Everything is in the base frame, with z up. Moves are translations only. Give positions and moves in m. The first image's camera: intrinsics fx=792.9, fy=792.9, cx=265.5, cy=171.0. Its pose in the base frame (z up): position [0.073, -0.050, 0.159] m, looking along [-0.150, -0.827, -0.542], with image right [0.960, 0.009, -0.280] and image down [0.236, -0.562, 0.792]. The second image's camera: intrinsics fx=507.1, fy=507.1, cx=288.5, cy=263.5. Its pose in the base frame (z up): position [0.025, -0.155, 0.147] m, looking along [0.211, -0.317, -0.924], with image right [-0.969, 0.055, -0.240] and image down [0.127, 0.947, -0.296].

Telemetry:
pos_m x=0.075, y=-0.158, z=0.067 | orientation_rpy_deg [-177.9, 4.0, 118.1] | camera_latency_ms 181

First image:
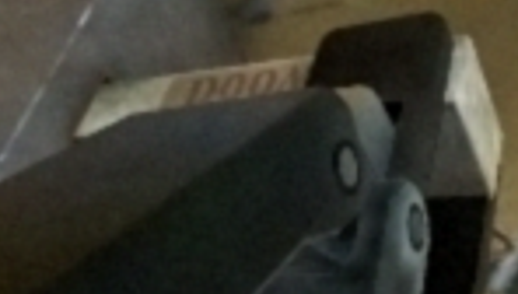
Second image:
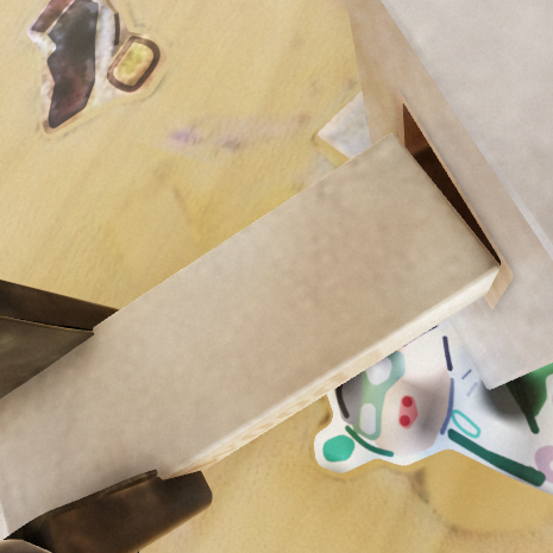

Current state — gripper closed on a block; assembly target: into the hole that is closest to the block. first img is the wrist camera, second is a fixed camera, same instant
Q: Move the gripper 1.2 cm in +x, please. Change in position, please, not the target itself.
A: x=0.012, y=0.000, z=0.000
